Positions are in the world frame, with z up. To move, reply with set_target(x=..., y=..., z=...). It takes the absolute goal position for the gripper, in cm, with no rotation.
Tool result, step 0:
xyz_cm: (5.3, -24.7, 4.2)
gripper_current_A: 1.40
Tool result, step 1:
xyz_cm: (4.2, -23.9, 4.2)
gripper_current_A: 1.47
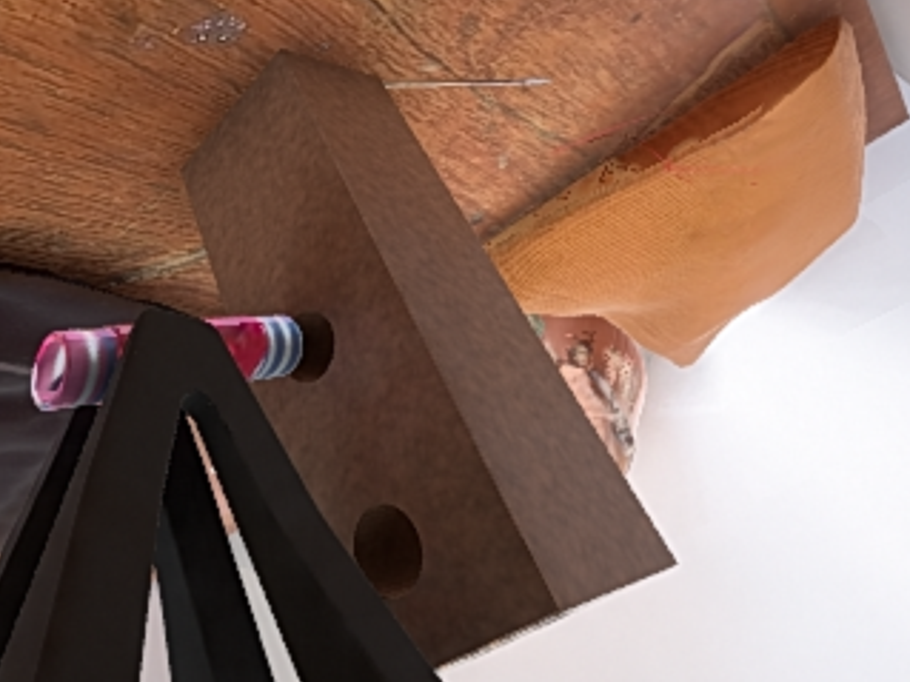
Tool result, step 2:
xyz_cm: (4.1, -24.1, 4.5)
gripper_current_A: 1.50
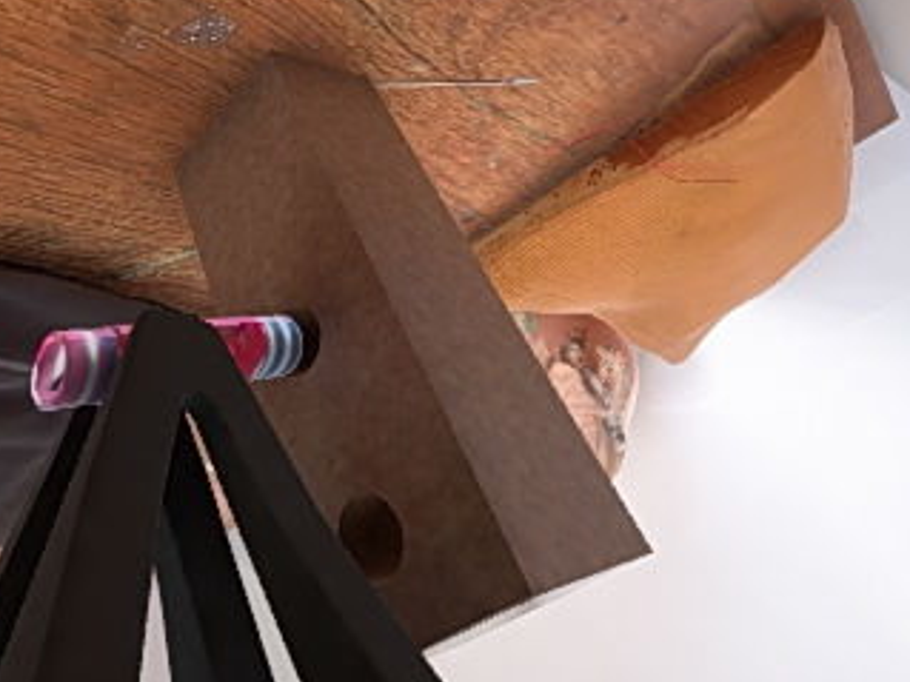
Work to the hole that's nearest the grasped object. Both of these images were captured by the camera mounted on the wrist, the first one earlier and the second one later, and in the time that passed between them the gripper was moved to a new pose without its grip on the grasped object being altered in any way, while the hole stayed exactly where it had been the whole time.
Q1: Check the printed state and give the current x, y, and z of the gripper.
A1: (4.1, -24.1, 4.5)
